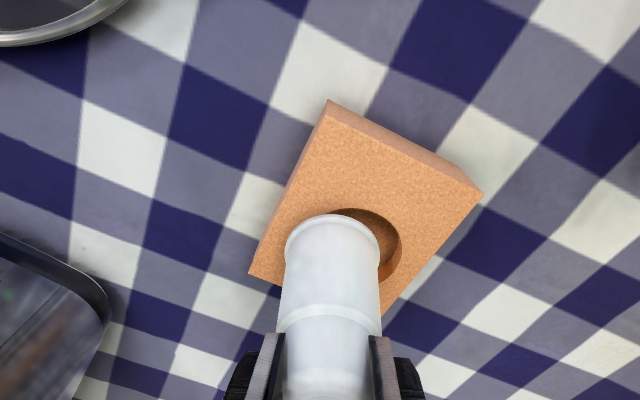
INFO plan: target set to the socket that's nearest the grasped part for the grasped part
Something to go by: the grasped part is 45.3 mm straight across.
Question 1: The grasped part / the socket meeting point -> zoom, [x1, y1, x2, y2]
[200, 80, 520, 400]
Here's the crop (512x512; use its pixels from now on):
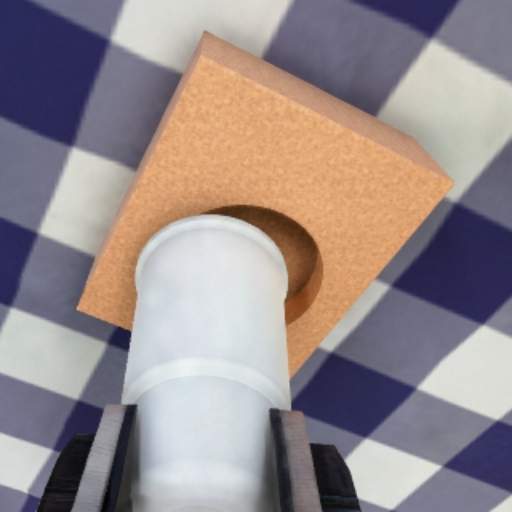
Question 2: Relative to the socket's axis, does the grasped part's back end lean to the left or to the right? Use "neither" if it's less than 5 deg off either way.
neither
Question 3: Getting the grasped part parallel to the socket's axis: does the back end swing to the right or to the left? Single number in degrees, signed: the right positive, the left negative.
1
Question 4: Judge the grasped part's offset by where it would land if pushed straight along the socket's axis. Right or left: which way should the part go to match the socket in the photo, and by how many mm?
Right, 8.8 mm
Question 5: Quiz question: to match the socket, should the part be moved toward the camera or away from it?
Away from it
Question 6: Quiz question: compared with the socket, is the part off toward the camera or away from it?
Toward it
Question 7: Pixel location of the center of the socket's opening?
(240, 276)
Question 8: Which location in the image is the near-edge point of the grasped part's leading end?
(208, 213)
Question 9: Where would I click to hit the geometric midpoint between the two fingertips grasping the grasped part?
(204, 437)
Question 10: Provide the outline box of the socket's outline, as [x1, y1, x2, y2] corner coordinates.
[158, 204, 323, 337]
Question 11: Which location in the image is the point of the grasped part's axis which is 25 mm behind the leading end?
(208, 338)
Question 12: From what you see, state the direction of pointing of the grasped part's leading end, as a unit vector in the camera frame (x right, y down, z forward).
[0.06, -0.48, 0.88]
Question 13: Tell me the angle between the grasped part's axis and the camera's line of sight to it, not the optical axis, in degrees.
38
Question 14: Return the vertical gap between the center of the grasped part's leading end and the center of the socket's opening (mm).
2.0
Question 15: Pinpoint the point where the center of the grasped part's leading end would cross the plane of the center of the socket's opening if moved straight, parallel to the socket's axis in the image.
(211, 273)
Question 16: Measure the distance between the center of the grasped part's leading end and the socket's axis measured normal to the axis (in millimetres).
8.8
